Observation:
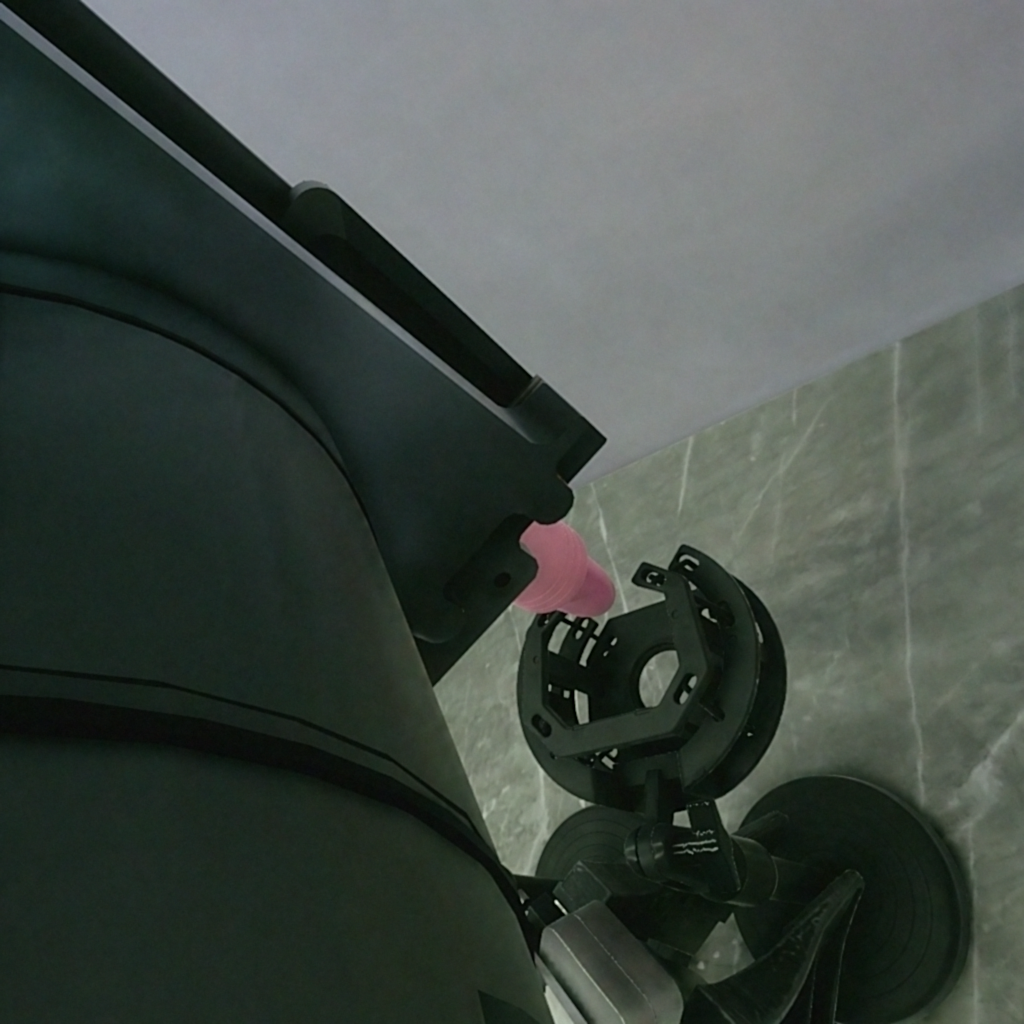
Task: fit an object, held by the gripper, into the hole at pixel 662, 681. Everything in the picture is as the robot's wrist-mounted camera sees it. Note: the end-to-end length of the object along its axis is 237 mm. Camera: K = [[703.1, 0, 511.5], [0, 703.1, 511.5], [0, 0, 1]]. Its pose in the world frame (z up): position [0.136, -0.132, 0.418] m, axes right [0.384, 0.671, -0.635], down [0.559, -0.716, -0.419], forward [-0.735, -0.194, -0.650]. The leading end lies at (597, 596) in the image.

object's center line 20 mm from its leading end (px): (571, 581)

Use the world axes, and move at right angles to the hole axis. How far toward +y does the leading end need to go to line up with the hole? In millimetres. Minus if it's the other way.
-11

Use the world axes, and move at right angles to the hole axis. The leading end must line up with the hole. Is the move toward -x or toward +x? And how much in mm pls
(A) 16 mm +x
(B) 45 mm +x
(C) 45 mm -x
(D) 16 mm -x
A

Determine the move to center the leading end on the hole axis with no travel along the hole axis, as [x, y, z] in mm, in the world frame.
[15.8, -11.5, 0.0]

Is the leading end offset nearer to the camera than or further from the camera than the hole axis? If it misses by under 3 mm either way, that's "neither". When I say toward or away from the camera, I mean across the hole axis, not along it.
further

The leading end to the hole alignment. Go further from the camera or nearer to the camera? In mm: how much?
nearer, 11 mm
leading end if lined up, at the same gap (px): (596, 646)
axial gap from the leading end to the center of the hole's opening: 49 mm

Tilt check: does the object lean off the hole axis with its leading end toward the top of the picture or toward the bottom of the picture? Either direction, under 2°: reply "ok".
ok
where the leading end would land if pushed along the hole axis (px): (661, 636)

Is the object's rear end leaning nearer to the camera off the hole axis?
yes

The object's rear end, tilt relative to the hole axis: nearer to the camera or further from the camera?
nearer

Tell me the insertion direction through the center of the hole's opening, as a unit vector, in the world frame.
[0.00, 0.00, -1.00]
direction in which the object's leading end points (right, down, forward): [0.57, 0.36, 0.74]
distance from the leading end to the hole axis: 20 mm
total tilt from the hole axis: 7°
